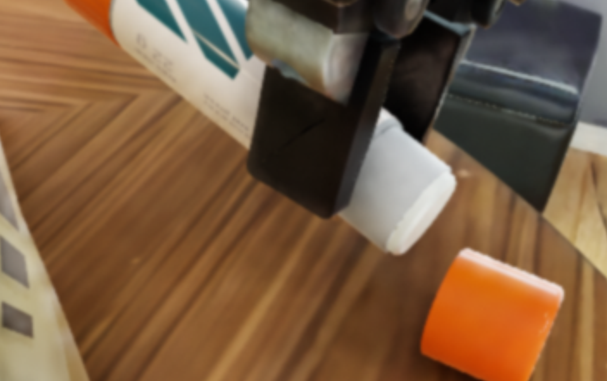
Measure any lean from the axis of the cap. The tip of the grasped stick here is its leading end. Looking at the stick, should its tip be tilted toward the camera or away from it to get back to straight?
toward
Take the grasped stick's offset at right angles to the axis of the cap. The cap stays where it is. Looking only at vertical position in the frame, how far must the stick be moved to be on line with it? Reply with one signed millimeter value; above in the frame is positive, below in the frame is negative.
-16.4 mm
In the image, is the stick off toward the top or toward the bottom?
Top
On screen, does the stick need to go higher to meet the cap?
No
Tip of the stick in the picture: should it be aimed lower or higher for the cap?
higher
